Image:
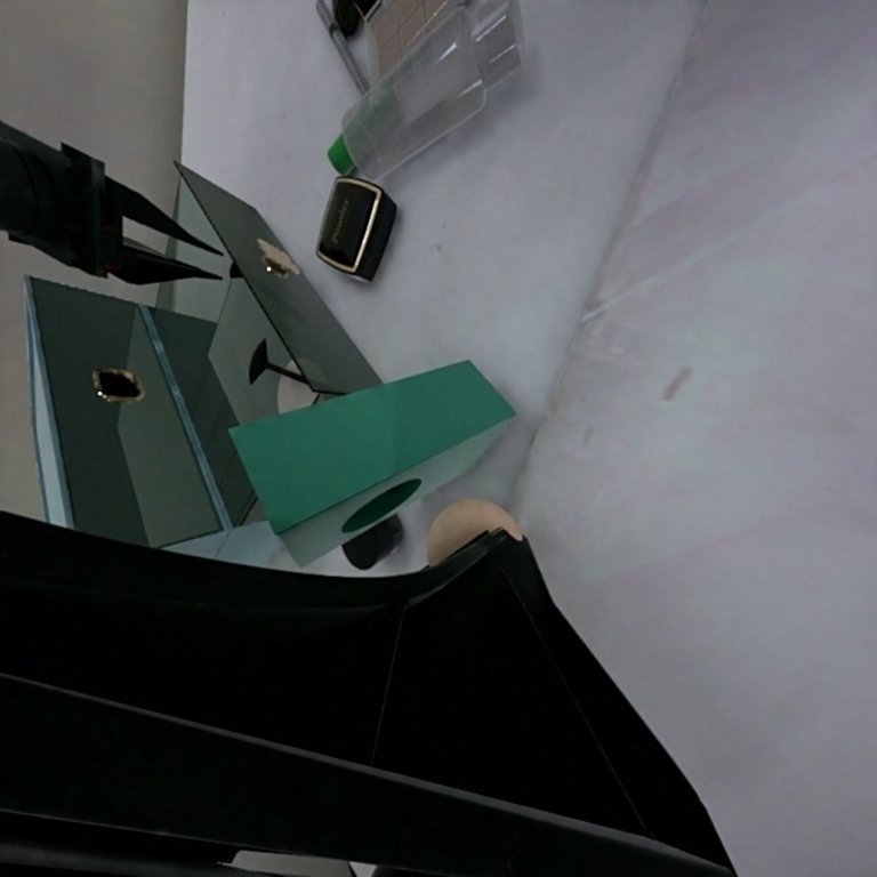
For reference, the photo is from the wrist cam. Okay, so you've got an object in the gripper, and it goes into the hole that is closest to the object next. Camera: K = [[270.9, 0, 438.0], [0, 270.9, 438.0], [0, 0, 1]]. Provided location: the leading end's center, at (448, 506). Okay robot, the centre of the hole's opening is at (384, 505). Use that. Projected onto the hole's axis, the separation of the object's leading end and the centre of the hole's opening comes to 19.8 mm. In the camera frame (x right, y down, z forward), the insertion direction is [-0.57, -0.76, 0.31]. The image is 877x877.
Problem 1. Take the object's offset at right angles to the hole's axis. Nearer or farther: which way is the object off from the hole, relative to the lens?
Nearer

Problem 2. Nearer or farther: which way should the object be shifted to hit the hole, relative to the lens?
Farther

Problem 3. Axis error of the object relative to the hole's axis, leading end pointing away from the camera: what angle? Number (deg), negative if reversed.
-0.9

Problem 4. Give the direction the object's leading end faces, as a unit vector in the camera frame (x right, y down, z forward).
[-0.54, -0.78, 0.30]

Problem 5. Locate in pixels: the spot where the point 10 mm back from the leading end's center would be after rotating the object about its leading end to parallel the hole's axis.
(461, 526)

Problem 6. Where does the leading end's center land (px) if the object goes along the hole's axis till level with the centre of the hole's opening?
(423, 470)
